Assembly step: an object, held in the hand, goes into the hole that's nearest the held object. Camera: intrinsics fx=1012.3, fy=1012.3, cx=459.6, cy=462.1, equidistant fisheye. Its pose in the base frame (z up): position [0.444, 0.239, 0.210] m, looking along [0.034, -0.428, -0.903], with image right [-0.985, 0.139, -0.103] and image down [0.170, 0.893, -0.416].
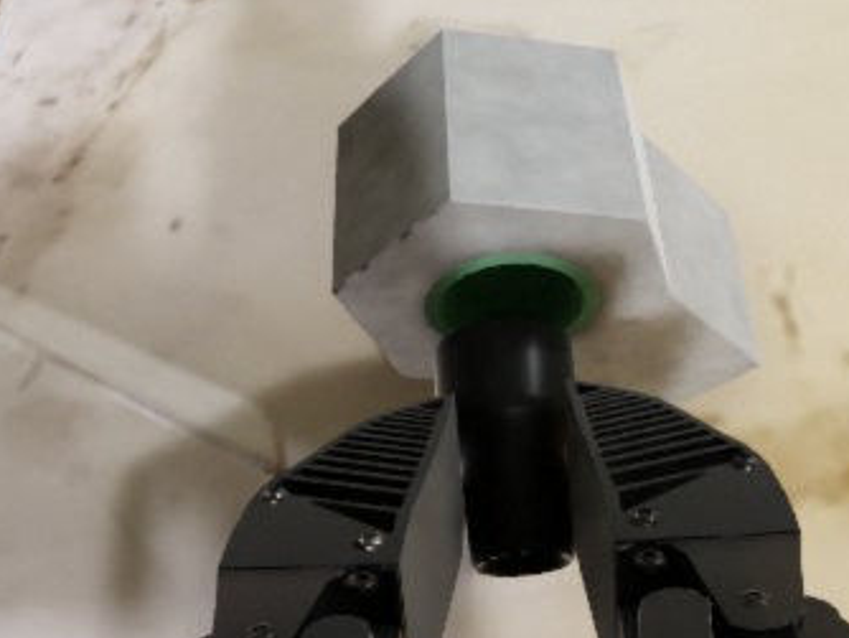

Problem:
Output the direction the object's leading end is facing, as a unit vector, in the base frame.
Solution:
[-0.07, -0.99, 0.09]

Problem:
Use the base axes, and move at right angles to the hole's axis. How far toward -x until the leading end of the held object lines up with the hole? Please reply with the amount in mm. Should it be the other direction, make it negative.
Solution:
2.5

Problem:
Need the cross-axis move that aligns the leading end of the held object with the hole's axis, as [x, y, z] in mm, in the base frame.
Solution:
[-2.5, 0.2, 5.8]

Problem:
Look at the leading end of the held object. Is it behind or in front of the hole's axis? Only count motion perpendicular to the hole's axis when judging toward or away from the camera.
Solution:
Behind

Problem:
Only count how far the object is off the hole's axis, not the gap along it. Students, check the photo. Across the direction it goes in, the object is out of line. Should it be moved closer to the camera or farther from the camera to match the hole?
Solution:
Closer

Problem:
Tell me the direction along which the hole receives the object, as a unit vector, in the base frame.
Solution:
[-0.10, -1.00, 0.00]

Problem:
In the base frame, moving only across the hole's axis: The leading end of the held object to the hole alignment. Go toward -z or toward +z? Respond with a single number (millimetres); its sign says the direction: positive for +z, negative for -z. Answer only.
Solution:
5.8

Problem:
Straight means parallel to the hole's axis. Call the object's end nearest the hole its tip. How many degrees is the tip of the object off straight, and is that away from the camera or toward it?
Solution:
5°, toward the camera

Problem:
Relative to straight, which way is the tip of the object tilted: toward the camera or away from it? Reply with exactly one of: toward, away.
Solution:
toward

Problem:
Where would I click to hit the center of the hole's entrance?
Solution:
(512, 306)

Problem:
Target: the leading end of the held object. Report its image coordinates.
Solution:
(503, 351)

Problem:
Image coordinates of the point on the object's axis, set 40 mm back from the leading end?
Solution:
(523, 558)

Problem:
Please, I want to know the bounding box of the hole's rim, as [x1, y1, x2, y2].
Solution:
[440, 263, 583, 343]

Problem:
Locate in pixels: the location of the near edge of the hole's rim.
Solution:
(509, 263)

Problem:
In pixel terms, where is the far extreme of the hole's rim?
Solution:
(514, 343)

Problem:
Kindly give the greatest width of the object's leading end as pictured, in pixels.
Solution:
140 px

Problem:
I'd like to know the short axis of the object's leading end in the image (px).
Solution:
62 px

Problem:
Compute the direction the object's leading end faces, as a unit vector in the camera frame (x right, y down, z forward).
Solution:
[-0.07, -0.94, 0.34]

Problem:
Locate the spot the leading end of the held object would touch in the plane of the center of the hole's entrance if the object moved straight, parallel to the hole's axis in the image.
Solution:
(501, 323)

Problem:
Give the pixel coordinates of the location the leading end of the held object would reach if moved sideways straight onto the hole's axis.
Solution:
(514, 334)

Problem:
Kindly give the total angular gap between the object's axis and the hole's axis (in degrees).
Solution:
5°
